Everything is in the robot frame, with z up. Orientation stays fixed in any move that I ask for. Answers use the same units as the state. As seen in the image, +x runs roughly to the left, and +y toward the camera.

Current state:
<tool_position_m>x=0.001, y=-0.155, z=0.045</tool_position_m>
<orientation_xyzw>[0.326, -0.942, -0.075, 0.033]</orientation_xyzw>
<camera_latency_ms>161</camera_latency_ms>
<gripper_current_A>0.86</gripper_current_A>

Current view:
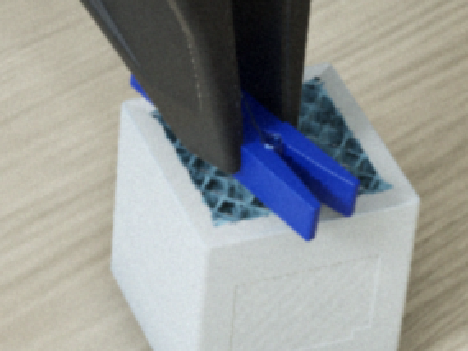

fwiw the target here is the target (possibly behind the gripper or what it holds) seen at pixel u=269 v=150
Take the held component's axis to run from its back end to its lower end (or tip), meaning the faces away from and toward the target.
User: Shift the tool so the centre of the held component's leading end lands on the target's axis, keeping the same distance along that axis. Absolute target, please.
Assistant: x=-0.005, y=-0.160, z=0.045
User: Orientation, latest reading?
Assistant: [0.326, -0.942, -0.075, 0.033]
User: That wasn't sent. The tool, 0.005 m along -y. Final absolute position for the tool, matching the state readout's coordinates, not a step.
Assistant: x=0.001, y=-0.160, z=0.045
